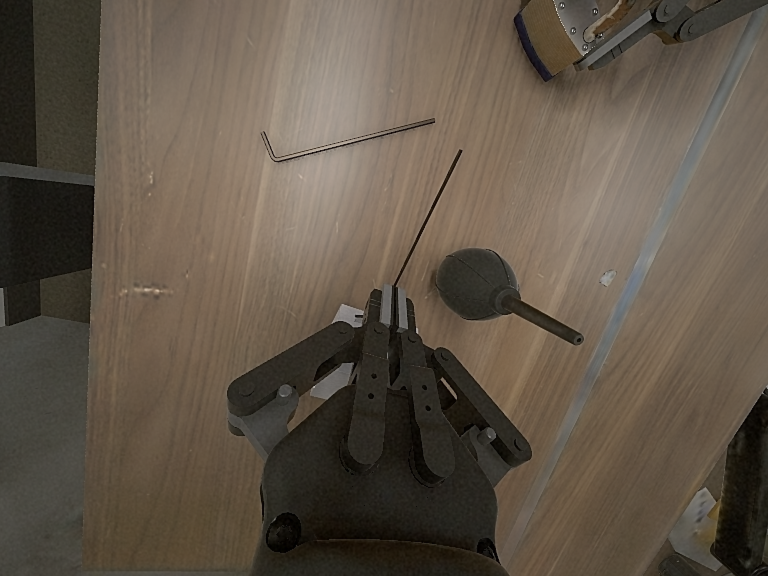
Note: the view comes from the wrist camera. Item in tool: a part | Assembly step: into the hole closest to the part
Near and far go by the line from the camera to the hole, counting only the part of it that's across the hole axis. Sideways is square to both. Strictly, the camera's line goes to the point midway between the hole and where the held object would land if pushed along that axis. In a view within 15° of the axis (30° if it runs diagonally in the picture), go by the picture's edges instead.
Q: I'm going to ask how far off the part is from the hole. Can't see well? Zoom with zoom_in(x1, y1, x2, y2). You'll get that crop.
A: zoom_in(330, 250, 450, 370)
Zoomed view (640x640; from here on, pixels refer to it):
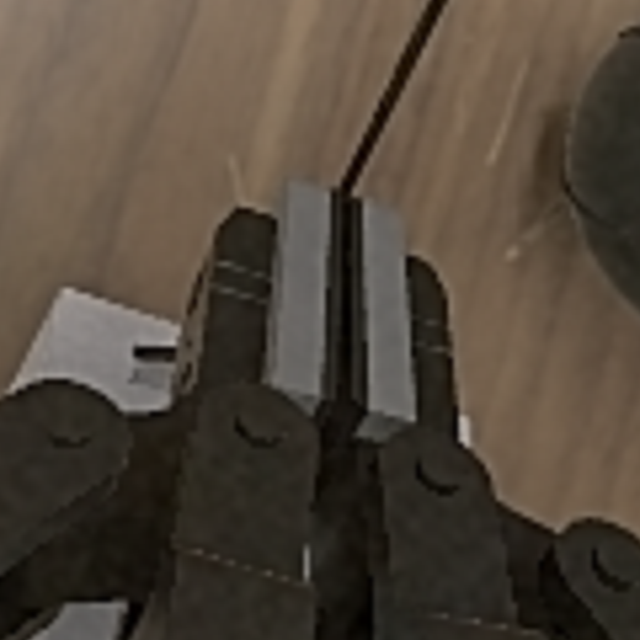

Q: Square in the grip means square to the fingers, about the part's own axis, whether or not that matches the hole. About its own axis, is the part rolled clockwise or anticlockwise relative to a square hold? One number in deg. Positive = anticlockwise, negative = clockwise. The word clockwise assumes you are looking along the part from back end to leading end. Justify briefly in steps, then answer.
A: Across its leading end, its midline runs from [130, 360] to [262, 365]
Square in the fingers, that would run from [129, 344] to [264, 381]
So it's rolled about 17° anticlockwise
Final answer: +17

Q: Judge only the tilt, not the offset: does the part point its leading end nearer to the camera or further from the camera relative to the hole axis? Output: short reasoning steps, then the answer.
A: If it were straight, the part would be seen about 40° from end-on
It's seen about 45° from end-on
Its back end leans 45 - 40 = 5° further from the camera, so its leading end points nearer to the camera
Final answer: Nearer

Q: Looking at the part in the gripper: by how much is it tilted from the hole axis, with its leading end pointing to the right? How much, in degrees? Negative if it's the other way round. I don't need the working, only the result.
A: +6

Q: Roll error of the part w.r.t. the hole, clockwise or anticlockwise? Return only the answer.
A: Anticlockwise

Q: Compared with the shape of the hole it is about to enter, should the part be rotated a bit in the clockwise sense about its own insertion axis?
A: Yes

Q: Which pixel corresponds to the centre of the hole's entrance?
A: [200, 395]

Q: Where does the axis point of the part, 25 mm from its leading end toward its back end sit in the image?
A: [257, 229]

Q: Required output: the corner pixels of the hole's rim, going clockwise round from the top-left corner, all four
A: [132, 367], [268, 410], [267, 424], [130, 381]

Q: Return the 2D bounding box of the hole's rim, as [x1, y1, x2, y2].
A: [130, 367, 268, 424]

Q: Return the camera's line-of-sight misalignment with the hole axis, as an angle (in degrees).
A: 39

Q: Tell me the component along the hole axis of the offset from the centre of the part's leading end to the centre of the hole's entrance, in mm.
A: 5.9

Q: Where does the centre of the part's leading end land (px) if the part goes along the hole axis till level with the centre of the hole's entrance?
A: [182, 387]

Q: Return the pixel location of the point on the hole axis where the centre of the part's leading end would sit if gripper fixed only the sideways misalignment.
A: [216, 371]
